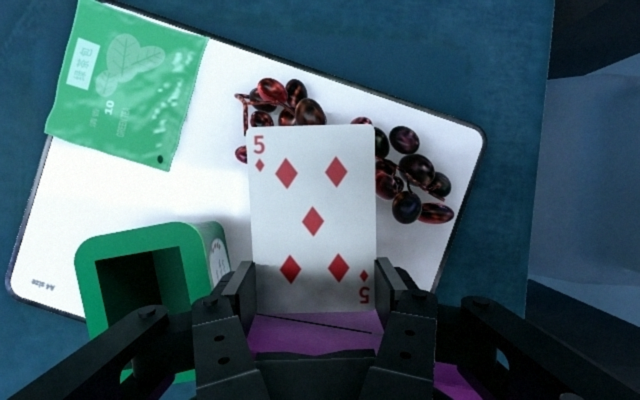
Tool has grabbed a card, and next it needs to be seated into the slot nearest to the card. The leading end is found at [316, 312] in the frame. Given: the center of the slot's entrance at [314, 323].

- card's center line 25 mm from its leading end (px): [314, 259]
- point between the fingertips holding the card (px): [315, 280]
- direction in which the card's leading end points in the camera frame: [0.03, 0.99, 0.11]
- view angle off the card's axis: 64°
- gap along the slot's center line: 8 mm
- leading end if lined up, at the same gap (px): [316, 306]
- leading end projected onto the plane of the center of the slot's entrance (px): [313, 329]

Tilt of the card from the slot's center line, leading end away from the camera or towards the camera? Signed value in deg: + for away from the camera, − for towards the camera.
4

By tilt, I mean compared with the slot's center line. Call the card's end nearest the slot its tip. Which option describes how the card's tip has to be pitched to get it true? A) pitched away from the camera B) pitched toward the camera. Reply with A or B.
B

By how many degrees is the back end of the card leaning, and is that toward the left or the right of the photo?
11°, toward the left.

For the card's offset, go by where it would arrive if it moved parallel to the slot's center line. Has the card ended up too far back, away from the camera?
No
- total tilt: 12°
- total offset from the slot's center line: 7 mm
